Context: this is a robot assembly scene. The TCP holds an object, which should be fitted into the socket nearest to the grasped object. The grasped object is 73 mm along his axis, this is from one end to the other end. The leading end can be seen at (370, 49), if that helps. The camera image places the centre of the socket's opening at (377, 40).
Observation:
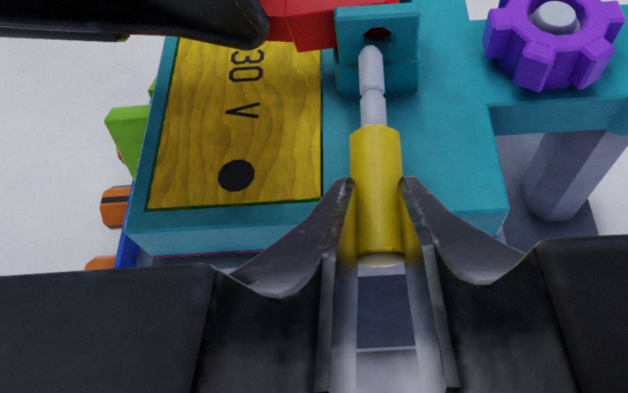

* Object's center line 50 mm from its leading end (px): (377, 184)
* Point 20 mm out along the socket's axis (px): (380, 86)
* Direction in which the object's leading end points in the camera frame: [-0.04, -0.89, 0.45]
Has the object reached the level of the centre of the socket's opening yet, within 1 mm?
No
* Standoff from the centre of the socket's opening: 3.5 mm
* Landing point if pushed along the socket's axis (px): (369, 42)
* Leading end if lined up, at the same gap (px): (378, 48)
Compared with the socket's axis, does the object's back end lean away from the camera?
Yes
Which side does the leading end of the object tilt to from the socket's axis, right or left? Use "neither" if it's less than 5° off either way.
neither
